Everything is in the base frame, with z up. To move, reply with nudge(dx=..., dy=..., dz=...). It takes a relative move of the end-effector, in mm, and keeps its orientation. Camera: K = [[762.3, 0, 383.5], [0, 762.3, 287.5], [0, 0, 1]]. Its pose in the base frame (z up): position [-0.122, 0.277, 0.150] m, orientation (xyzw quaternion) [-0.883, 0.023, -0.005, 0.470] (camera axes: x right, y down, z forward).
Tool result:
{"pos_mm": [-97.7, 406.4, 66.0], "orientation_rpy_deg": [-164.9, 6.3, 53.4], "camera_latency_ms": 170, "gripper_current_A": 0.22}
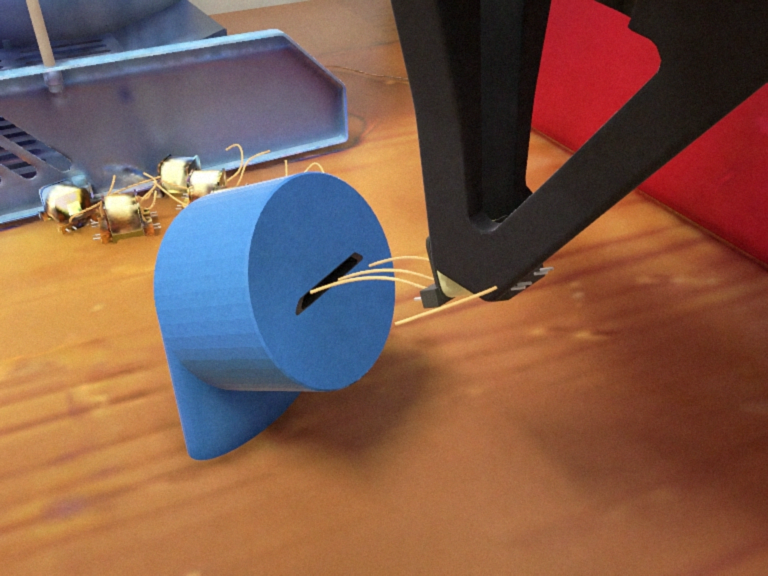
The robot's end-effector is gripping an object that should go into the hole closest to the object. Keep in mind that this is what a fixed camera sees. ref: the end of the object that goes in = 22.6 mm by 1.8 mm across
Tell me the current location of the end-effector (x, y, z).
[-97.7, 406.4, 66.0]

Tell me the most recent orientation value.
[-164.9, 6.3, 53.4]

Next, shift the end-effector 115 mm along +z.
nudge(dx=0.0, dy=0.0, dz=115.0)
